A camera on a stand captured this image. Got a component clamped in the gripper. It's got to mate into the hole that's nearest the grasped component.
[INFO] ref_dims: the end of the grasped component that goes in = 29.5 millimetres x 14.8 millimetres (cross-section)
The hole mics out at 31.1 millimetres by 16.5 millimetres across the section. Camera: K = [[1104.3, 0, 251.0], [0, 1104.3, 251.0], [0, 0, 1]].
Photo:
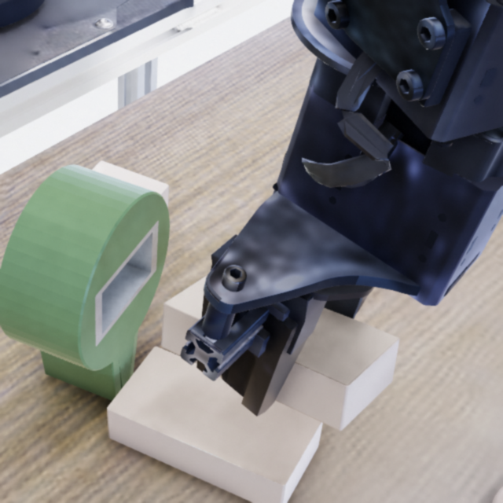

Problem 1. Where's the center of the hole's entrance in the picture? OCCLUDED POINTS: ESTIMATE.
(127, 282)
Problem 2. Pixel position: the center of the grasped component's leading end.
(192, 304)
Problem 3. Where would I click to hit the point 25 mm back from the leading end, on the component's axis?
(263, 335)
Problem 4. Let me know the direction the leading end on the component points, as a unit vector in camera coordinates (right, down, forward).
[-0.83, -0.33, 0.46]
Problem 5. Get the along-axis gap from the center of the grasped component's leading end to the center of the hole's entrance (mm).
21.1
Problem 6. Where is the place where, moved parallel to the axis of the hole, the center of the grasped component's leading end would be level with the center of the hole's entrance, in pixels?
(128, 281)
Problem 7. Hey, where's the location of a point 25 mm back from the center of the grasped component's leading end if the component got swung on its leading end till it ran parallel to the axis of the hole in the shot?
(270, 333)
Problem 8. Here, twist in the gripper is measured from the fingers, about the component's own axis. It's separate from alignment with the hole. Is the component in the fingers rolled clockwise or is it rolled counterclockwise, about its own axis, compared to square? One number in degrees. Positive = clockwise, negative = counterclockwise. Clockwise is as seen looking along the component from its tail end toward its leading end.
9
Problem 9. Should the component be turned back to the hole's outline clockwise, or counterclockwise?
counterclockwise
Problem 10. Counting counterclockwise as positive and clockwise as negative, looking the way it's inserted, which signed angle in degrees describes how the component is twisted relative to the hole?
-10°
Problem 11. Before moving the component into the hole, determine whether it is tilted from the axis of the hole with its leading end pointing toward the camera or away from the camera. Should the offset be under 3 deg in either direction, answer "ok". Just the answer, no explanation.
away
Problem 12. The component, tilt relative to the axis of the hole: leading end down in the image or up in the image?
up
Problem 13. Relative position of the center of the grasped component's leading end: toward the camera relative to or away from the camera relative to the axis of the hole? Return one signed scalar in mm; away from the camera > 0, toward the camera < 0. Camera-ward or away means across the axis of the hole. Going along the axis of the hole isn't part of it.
0.3
